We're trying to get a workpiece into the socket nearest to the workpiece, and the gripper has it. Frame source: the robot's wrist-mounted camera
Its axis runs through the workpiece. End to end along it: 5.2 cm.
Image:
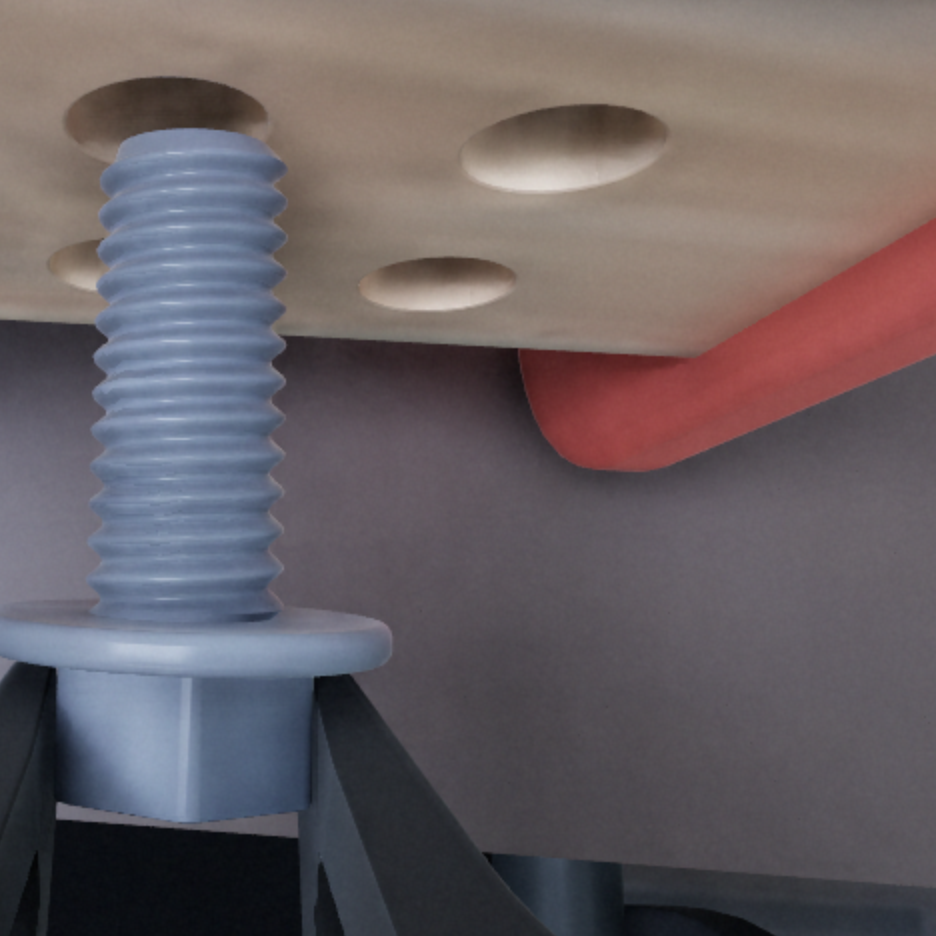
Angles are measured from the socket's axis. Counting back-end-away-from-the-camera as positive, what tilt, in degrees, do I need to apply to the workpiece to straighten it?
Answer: -10.7 degrees

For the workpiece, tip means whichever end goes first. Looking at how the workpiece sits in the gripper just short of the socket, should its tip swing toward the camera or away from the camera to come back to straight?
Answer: Its tip should swing 10.7° away from the camera.

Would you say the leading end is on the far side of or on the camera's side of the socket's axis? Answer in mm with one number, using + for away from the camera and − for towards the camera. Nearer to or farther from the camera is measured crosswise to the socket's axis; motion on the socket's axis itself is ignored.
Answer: 0.0

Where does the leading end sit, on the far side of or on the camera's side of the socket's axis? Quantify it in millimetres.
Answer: 0.0 mm

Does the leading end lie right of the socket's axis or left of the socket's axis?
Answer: Right

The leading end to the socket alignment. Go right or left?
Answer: Left

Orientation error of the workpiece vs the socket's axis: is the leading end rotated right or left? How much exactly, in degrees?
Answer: Right, 0.7 deg
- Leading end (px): (199,149)
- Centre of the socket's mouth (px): (166,126)
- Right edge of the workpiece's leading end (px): (285,151)
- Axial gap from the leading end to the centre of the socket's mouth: 2.2 mm
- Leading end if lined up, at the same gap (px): (166,149)
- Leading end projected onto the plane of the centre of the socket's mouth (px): (199,126)
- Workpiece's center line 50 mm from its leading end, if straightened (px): (194,776)
